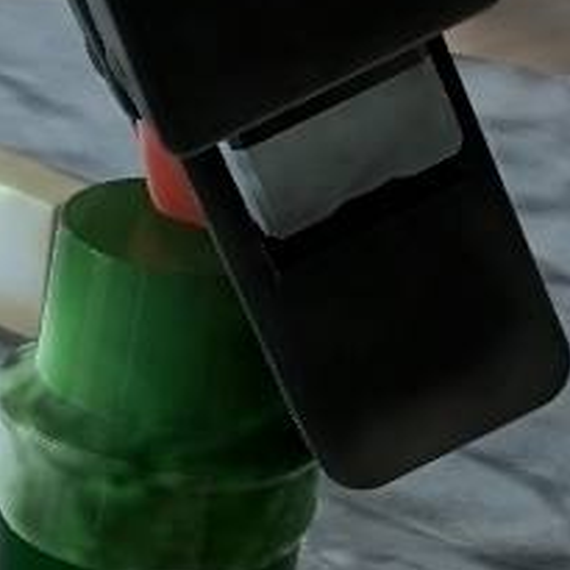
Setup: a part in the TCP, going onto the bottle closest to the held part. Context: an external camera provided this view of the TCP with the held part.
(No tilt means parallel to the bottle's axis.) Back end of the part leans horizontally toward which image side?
Left

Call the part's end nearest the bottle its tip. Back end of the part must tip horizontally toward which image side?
Right

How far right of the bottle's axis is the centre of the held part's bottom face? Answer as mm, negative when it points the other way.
+7.9

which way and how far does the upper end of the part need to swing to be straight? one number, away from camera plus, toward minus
+2°

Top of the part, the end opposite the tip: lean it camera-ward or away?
Away

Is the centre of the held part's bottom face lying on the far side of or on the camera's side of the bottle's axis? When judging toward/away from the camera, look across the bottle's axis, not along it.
far side

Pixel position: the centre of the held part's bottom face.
[292, 172]

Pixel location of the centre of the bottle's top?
[187, 224]

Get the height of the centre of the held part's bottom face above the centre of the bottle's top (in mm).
3.9

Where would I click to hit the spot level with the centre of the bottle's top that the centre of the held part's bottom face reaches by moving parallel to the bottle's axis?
[287, 217]
